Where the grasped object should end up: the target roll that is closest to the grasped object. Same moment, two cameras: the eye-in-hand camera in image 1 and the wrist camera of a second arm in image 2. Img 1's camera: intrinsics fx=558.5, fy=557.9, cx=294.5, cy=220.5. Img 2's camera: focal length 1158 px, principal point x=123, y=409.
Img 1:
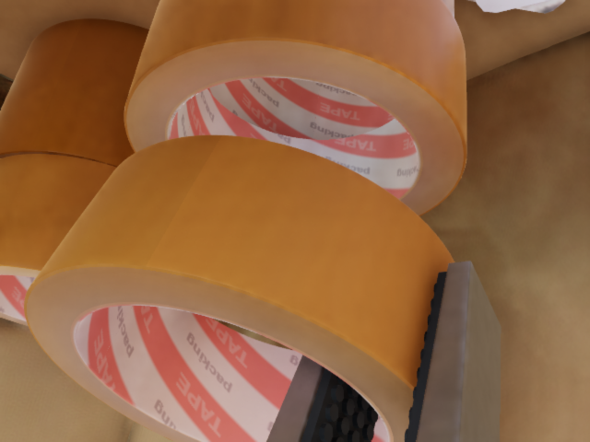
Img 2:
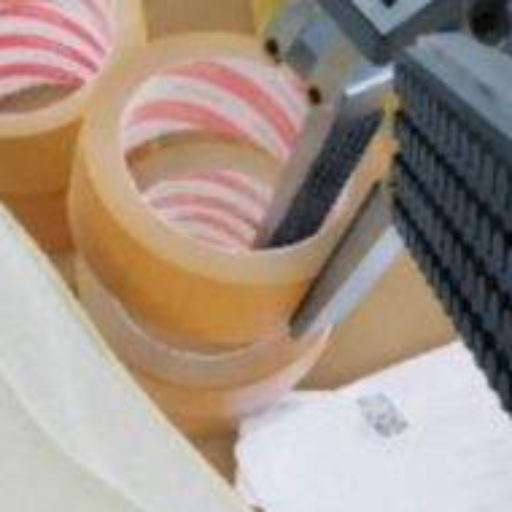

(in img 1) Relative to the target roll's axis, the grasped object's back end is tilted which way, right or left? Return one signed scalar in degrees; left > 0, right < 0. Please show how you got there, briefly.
Leading end at x=274, y=279
30 mm back along its center line: x=234, y=379
If it were straight, that would be at x=256, y=392
The difference has a component of 23.2 px left
At about 4.13 px/mm, that's 23.2 / 4.13 = 5.6 mm
Its back end leans asin(5.6 / 30) = 11° that way, so its leading end points right
Answer: +11

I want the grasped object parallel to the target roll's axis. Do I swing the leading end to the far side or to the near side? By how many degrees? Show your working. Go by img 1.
If it were straight, the grasped object would be seen about 70° from end-on
It's seen about 58° from end-on
Its back end leans 70 - 58 = 12° to the near side, so its leading end points to the far side
Answer: 12 degrees to the near side
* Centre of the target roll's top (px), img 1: x=292, y=162
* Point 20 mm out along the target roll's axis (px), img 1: x=283, y=220
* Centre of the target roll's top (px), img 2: x=207, y=261
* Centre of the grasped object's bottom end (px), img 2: x=212, y=216
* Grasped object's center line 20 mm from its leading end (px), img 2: x=226, y=180
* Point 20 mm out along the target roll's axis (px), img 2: x=207, y=239
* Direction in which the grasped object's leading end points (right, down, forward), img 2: [-0.16, 0.43, 0.89]
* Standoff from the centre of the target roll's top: 38.8 mm
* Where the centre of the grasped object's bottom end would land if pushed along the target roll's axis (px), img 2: x=211, y=261
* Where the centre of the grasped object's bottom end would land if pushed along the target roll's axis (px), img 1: x=292, y=159

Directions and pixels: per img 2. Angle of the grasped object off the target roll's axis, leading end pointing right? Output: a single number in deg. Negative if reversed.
-13

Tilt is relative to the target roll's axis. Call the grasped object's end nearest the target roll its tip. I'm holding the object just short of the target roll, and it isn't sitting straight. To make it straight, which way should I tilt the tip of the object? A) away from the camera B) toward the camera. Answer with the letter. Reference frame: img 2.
A

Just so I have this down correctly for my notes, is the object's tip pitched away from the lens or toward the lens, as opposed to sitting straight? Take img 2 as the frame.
Toward
